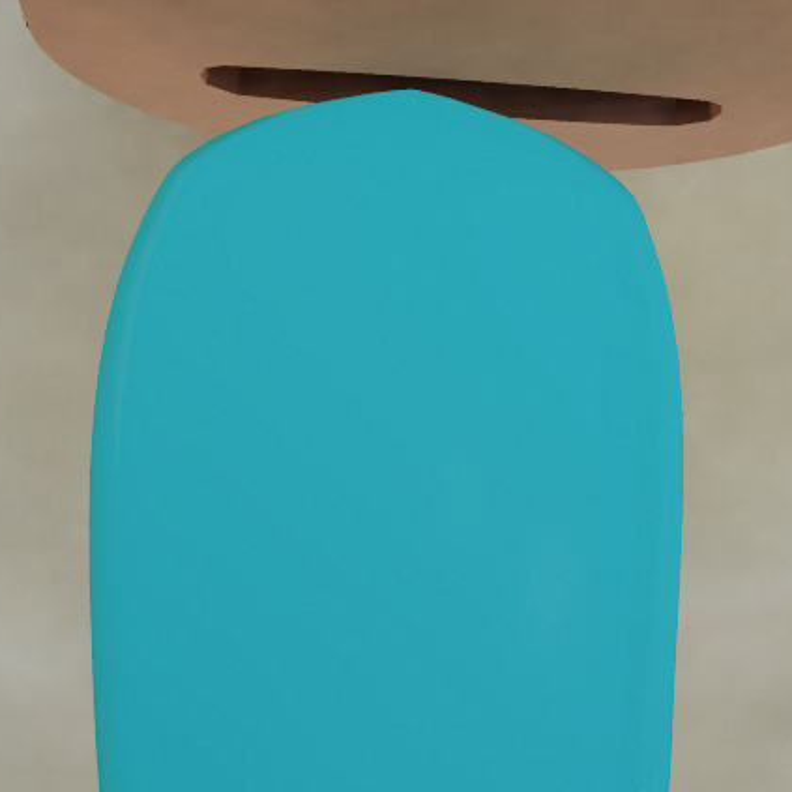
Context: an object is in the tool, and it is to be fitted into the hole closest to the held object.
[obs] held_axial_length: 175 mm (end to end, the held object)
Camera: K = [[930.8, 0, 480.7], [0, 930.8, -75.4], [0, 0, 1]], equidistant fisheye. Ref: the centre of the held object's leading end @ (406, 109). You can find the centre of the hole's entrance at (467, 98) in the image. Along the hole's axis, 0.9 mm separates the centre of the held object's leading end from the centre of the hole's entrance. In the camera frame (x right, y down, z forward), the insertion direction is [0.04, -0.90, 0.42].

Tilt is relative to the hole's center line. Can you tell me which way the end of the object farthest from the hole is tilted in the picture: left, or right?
Right
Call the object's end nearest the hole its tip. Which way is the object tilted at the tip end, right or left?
Left
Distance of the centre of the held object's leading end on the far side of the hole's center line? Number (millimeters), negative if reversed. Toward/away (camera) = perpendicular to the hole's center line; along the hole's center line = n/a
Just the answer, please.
0
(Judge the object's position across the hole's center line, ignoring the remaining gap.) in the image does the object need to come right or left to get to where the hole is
right
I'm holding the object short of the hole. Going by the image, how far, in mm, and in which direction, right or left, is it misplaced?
3 mm, left
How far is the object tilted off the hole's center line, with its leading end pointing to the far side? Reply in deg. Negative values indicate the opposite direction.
16
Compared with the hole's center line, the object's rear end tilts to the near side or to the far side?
near side
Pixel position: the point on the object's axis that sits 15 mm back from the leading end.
(397, 404)
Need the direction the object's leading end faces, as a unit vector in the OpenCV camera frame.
[-0.01, -0.76, 0.65]
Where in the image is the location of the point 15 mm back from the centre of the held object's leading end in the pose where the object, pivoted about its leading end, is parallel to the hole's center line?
(388, 409)
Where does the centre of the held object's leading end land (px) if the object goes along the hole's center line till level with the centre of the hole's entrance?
(407, 93)
